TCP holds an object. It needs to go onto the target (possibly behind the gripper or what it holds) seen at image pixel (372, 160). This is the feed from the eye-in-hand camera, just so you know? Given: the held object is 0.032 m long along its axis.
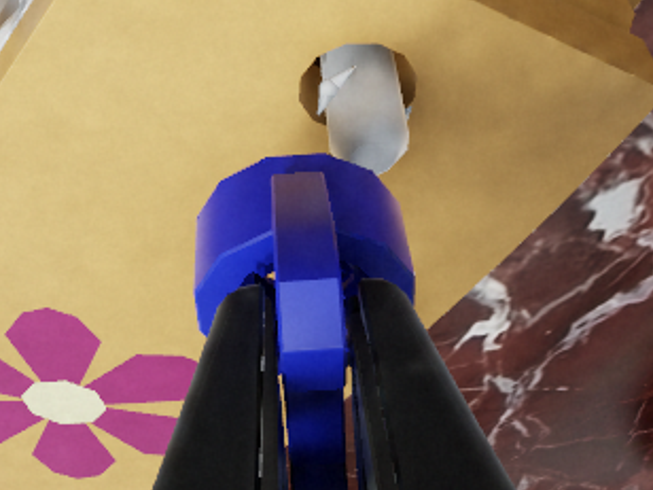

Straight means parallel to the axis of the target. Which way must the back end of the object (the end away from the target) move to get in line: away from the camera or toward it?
Away from the camera
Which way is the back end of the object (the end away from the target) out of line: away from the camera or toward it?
Toward it
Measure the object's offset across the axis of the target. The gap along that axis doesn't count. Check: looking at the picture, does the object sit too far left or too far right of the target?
Too far left
